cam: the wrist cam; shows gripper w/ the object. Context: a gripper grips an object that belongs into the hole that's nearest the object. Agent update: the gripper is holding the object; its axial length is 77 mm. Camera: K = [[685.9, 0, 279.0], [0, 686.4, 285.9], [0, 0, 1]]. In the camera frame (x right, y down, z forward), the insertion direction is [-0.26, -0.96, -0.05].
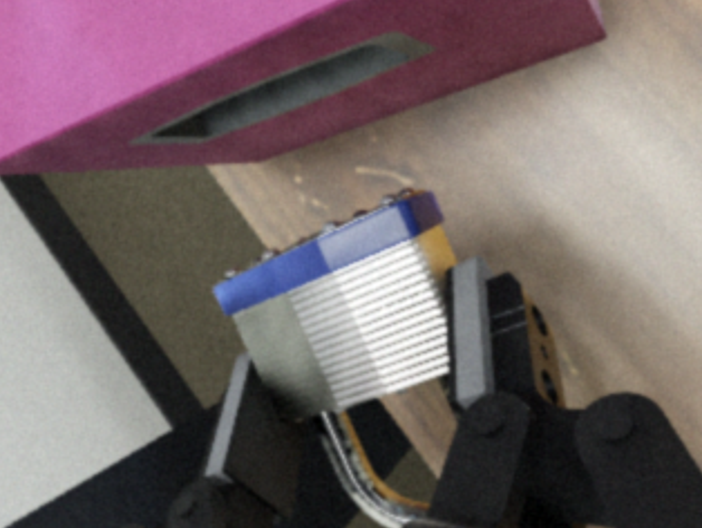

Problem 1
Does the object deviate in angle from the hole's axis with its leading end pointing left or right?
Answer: left
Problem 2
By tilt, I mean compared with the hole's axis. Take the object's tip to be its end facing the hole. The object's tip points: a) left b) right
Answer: a
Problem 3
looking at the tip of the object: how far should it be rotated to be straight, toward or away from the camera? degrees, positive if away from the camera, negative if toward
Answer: -2°
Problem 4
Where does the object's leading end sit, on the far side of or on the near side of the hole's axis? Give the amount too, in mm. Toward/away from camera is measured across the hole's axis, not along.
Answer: Hard to tell from this view: somewhere between 0.0 mm and 11.0 mm to the far side. I'd look again from closer, or from another side.
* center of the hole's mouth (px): (277, 97)
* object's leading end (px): (314, 229)
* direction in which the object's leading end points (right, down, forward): [-0.41, -0.91, -0.02]
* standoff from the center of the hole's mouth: 29.9 mm
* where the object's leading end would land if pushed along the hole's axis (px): (279, 101)
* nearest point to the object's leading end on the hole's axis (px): (312, 230)
